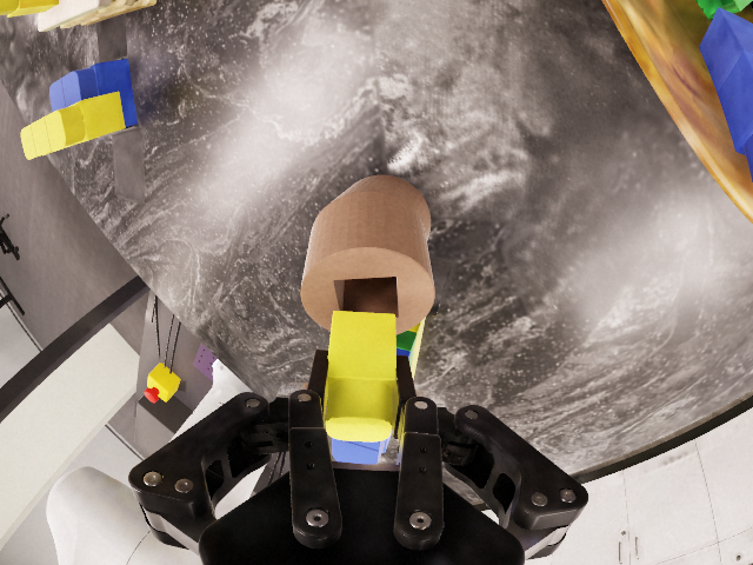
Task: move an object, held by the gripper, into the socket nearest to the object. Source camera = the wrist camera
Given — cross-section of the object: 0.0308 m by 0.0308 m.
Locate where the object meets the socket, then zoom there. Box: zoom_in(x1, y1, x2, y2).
zoom_in(270, 210, 510, 450)
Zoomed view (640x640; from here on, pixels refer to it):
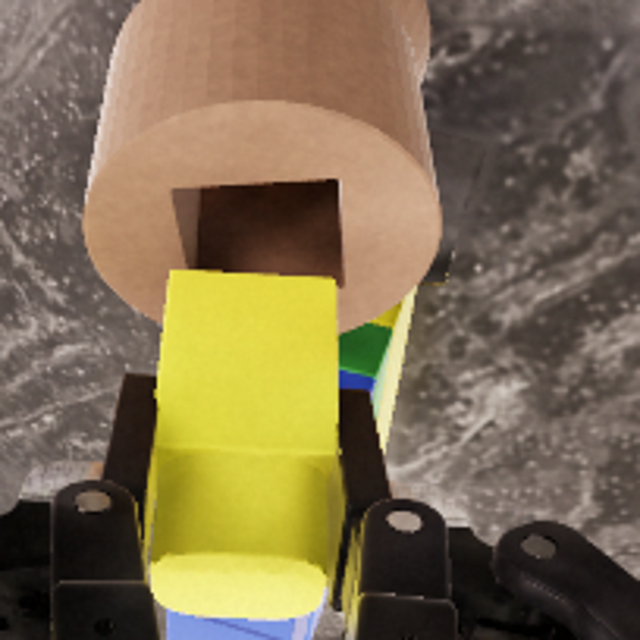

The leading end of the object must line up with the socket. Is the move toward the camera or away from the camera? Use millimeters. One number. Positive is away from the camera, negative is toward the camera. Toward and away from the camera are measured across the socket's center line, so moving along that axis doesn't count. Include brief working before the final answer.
Leading end at (249,323), socket at (262,241)
Gap along the axis ≈ 12.4 mm
Pushed straight in, it lands at (250,274)
Its miss has a component of 33.7 px away from the camera
Scale that way ≈ 3.29 px/mm
Offset = 33.7 / 3.29 = 10.2 mm
Final answer: -10.2

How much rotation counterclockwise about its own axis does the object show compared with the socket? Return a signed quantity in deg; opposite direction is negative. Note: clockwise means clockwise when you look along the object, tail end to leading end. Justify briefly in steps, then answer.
Across its leading end, its midline runs from (171,318) to (328,327)
Matched to the socket, that would run from (172,325) to (328,320)
So it's rolled about 8° clockwise
Final answer: -8

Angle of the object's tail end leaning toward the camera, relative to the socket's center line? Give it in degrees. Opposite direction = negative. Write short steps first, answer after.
Leading end at (249,323)
50 mm back along its center line: (239,559)
If it were straight, that would be at (247,558)
The difference has a component of 1.3 px away from the camera
At about 2.39 px/mm, that's 1.3 / 2.39 = 0.5 mm
Its tail end leans asin(0.5 / 50) = 1° that way, so its leading end points toward the camera
Final answer: -1

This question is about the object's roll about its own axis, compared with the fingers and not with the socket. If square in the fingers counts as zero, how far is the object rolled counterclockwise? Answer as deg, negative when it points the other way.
2

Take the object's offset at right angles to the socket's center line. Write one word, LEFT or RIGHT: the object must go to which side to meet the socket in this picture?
RIGHT

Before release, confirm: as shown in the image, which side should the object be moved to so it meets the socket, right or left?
Right
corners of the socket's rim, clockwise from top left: (169,188), (340,178), (345,288), (193,296)
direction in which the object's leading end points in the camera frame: [0.02, -0.72, 0.70]
